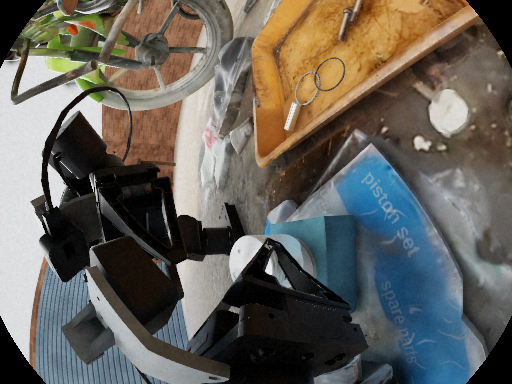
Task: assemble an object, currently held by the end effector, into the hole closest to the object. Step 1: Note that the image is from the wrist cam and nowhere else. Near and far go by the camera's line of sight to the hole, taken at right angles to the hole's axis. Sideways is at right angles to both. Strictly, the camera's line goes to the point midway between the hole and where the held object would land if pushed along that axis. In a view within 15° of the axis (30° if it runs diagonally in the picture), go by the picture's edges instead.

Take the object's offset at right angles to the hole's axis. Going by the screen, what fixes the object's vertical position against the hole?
Bring it lower

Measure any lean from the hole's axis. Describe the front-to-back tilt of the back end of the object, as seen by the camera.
Leaning toward the camera

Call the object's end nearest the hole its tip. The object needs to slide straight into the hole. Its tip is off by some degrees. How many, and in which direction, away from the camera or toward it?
17 degrees, away from the camera.

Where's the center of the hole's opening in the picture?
(293, 269)

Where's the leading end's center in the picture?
(283, 261)

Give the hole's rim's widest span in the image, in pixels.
55 px

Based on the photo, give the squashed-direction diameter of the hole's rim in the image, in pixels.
34 px

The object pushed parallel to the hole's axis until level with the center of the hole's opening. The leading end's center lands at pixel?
(291, 259)
